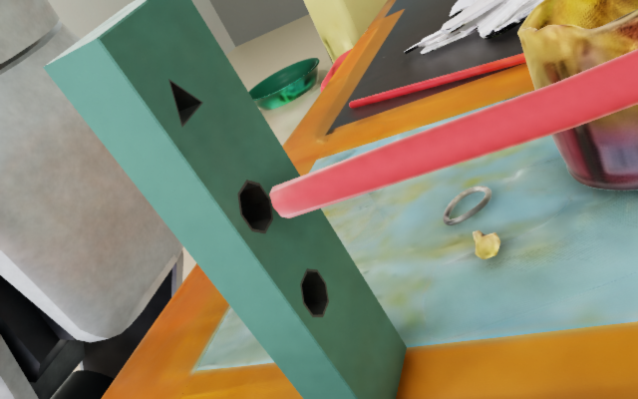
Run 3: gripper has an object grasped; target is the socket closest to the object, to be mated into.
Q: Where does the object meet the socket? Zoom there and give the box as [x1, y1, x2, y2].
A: [160, 120, 370, 330]
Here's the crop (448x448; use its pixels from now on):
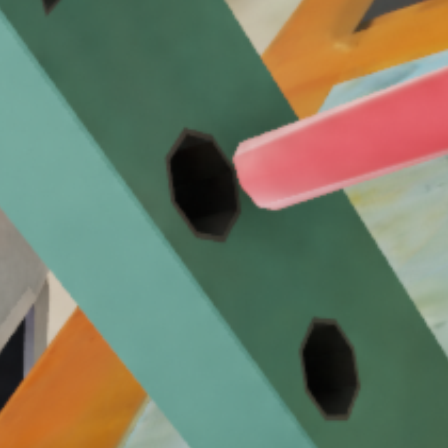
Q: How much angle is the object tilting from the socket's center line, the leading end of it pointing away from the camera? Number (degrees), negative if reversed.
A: +3
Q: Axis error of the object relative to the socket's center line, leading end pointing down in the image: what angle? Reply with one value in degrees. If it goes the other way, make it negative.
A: +5
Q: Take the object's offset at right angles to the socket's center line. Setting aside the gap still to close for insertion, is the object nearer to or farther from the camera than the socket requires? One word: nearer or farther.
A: nearer
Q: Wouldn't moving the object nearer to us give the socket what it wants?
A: No
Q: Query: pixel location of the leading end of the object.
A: (255, 177)
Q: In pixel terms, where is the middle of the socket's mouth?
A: (204, 185)
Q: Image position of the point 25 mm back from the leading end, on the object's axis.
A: (416, 114)
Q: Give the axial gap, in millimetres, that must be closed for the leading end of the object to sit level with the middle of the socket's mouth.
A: 8.9 mm
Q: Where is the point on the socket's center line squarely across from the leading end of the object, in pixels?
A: (259, 170)
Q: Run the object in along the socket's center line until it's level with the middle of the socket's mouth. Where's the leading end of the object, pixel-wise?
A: (200, 192)
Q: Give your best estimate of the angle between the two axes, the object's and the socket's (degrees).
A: 6 degrees
